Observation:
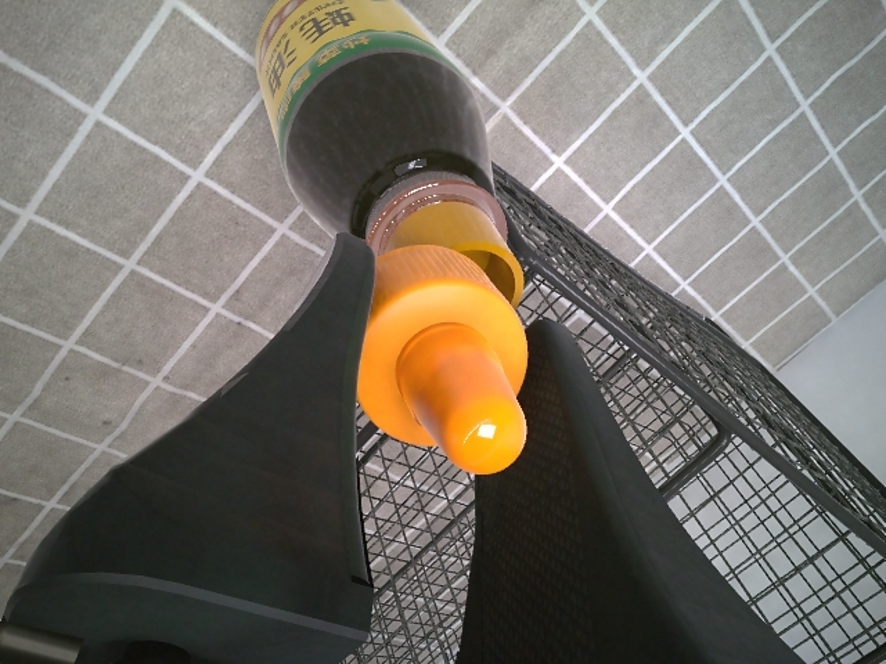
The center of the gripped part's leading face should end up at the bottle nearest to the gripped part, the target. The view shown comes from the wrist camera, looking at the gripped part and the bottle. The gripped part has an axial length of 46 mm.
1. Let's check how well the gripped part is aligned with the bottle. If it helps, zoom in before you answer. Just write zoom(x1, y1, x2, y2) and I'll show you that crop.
zoom(130, 130, 660, 660)
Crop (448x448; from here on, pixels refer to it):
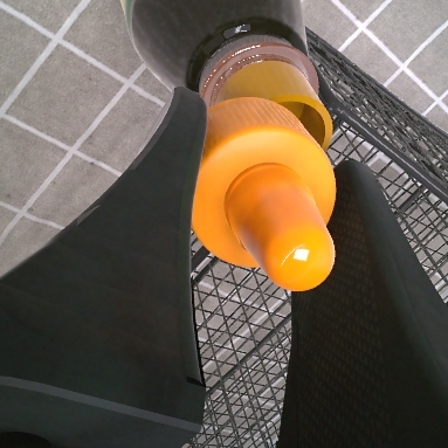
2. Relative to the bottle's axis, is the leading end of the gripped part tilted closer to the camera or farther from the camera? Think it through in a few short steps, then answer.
If it were straight, the gripped part would be seen about 41° from end-on
It's seen about 23° from end-on
Its tail end leans 41 - 23 = 18° closer to the camera, so its leading end points farther from the camera
Answer: farther
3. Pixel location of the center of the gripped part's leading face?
(243, 166)
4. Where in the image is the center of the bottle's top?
(282, 141)
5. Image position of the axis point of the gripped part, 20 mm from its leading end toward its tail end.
(266, 201)
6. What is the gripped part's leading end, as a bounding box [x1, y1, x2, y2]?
[171, 96, 312, 231]
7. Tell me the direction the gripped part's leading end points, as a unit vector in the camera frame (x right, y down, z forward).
[-0.25, -0.34, 0.91]
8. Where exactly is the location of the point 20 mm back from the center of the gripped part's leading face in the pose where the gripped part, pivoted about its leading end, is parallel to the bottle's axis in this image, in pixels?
(269, 228)
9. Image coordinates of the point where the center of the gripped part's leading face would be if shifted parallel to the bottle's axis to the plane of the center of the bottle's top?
(237, 151)
